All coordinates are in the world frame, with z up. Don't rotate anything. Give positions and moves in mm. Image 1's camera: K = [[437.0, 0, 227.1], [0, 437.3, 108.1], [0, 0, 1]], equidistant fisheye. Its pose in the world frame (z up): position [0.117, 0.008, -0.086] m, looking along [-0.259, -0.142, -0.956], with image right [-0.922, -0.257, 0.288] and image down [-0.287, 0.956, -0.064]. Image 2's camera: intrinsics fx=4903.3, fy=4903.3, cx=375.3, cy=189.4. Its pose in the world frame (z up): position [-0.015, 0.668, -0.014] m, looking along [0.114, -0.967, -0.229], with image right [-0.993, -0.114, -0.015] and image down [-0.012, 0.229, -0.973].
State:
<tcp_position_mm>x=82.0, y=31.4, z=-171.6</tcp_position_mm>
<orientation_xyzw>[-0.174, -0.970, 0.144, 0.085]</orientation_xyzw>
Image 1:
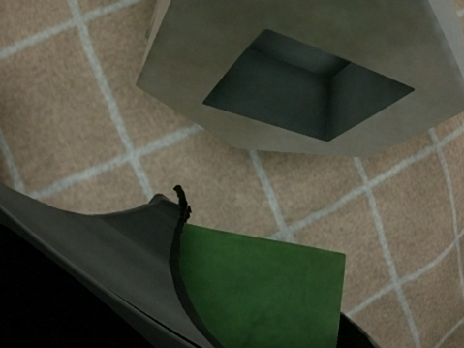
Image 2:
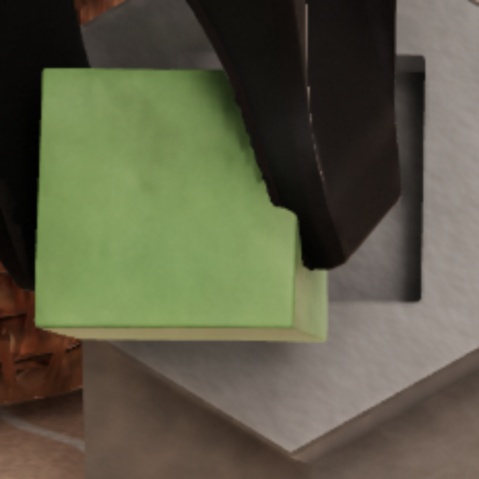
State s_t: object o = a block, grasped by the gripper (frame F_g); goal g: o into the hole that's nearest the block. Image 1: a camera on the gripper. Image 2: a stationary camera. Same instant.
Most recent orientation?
[-0.174, -0.970, 0.144, 0.085]
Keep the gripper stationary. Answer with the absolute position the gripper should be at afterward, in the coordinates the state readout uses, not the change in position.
x=82.0, y=31.4, z=-171.6
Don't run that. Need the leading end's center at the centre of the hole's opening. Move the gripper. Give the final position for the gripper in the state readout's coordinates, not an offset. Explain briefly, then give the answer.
Now at x=82.0, y=31.4, z=-171.6
Move by x=-8.2, y=-34.7, z=-2.1
x: 82.0 - 8.2 = 73.8
y: 31.4 - 34.7 = -3.3
z: -171.6 - 2.1 = -173.7
Answer: x=73.8, y=-3.3, z=-173.7
